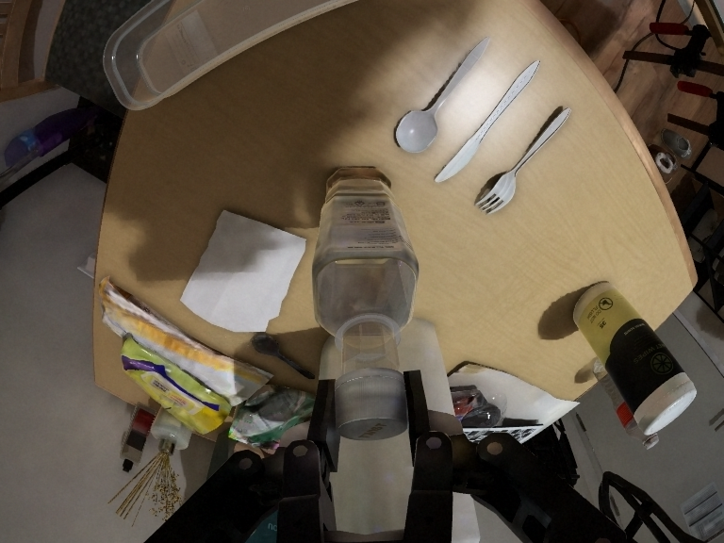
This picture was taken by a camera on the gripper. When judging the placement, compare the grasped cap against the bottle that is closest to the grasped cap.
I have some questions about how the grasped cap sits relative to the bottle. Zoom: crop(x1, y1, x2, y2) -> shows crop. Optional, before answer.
crop(280, 320, 420, 460)
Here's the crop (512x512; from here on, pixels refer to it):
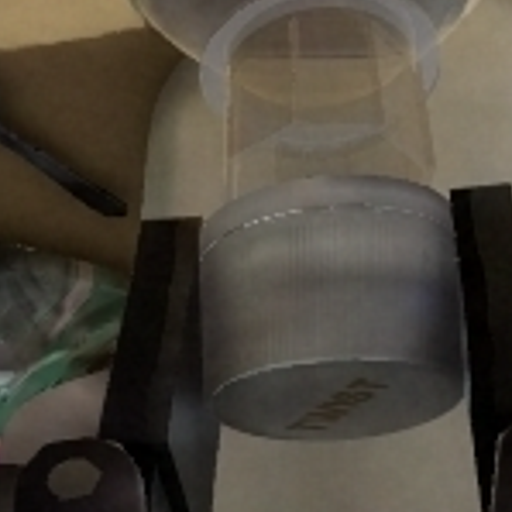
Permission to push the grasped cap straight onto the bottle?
No. Tilt the grasped cap's rear end 10° to the near side, pivoting on its leading end. Move the grasped cap 3.5 mm to the near side. Then guide it straight on.
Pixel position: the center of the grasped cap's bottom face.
[328, 238]
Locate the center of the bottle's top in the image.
[328, 190]
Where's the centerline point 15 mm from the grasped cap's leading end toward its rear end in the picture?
[335, 352]
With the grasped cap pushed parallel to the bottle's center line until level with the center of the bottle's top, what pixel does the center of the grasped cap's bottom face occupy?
[326, 208]
